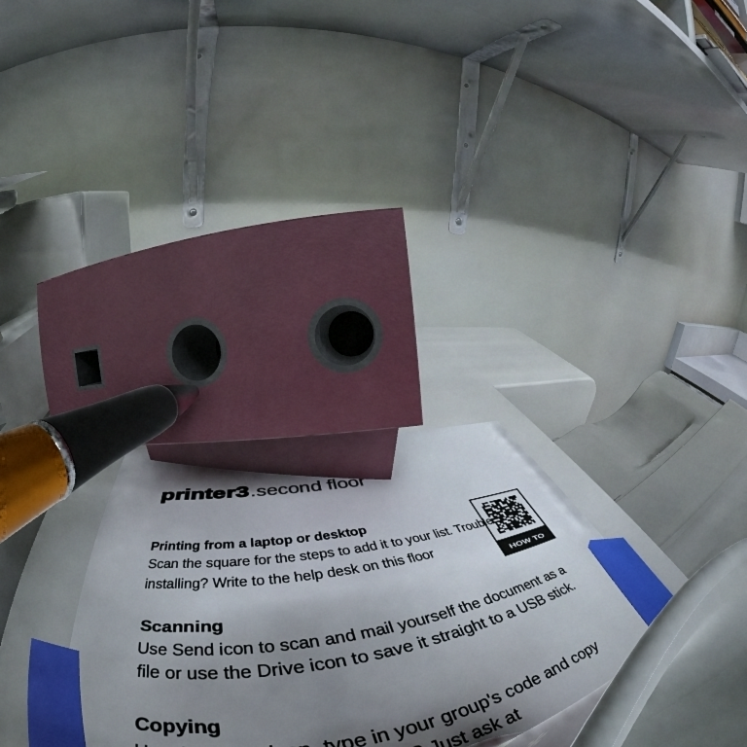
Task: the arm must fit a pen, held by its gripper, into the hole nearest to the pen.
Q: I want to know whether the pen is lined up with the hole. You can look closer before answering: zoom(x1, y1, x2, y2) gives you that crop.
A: zoom(30, 280, 220, 470)
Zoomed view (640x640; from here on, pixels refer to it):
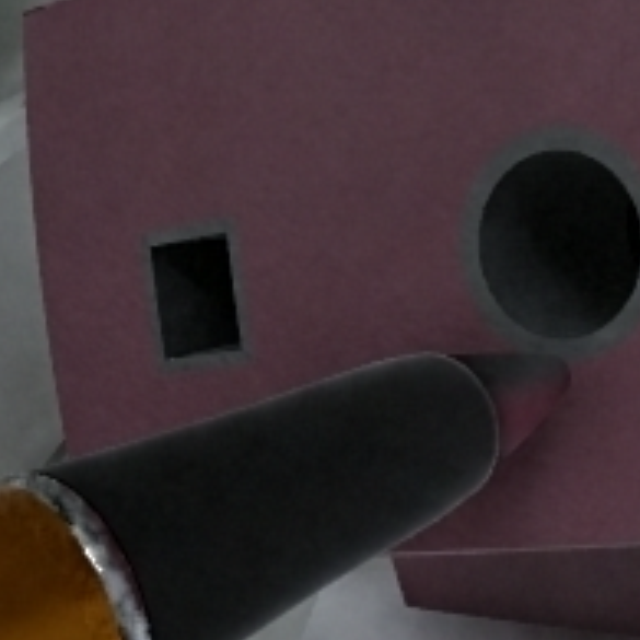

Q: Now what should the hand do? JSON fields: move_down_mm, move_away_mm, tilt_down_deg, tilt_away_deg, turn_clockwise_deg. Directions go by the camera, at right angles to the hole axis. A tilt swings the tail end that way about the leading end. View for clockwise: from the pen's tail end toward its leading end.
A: {"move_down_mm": -9.9, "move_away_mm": -3.1, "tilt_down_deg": -1, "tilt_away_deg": 0, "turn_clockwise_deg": 0}

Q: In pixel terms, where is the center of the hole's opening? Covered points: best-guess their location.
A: [558, 245]

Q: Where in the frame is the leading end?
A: [552, 376]

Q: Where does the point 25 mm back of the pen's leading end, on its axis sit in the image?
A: [386, 449]

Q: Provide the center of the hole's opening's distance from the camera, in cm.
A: 10.4 cm

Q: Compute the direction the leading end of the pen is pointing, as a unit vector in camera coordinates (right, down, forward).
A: [-0.02, -0.14, 0.99]

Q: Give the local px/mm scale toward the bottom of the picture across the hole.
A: 12.6

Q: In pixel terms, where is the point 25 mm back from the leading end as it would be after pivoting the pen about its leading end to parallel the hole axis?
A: [383, 440]

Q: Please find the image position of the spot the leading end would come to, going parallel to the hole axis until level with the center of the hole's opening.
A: [555, 374]

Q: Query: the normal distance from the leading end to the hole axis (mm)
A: 10
